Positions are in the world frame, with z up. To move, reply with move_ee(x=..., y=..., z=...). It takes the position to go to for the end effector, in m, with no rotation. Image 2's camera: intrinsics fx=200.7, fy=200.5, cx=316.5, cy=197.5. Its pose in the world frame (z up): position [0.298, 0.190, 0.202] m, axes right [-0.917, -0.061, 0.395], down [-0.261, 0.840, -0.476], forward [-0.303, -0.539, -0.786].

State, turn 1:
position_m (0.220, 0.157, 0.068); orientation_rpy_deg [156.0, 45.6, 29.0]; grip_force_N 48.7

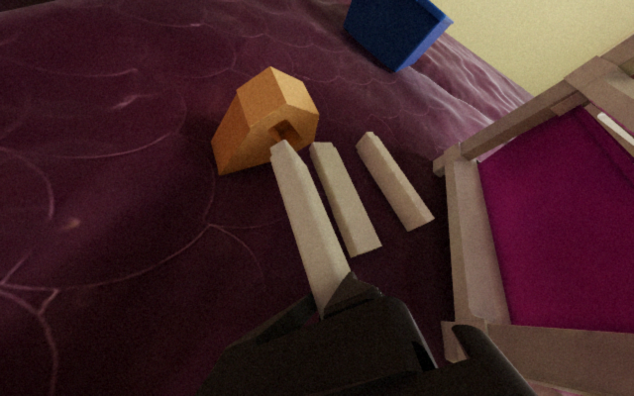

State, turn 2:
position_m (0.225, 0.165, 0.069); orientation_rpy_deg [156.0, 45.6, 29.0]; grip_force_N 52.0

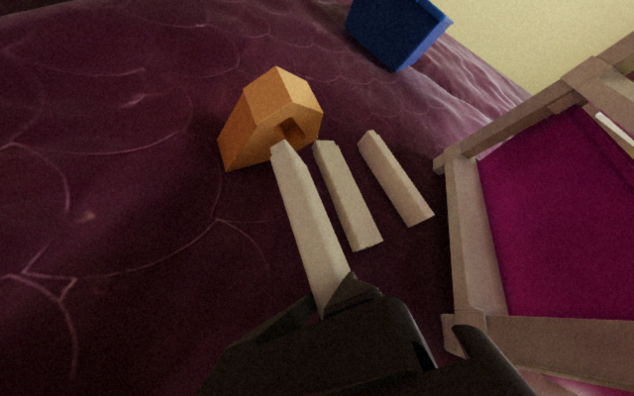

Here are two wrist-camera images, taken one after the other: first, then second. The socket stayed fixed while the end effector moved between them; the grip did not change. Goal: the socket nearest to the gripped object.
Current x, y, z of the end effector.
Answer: (0.225, 0.165, 0.069)
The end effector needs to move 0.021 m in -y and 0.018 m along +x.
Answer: move_ee(x=0.243, y=0.144, z=0.069)
